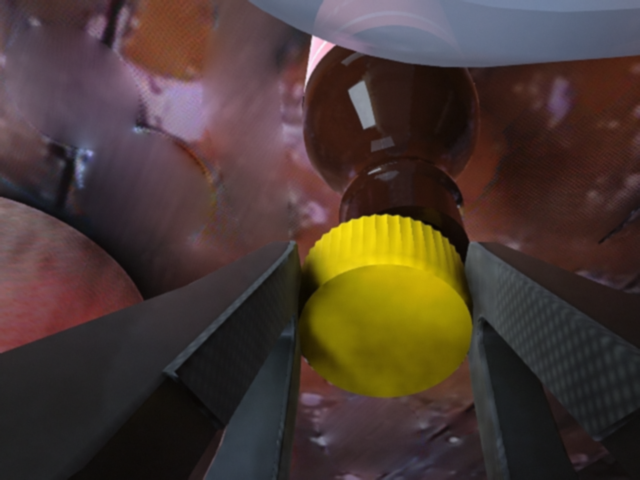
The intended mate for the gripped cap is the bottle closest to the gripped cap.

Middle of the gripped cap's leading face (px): (381, 286)
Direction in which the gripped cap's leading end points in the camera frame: [0.07, -0.52, 0.85]
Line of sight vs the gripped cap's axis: 36 degrees
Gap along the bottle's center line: 8 mm
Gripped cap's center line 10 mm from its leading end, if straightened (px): (384, 326)
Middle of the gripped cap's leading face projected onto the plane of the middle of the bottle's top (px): (379, 257)
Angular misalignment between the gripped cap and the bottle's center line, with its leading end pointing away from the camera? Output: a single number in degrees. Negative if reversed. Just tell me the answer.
8
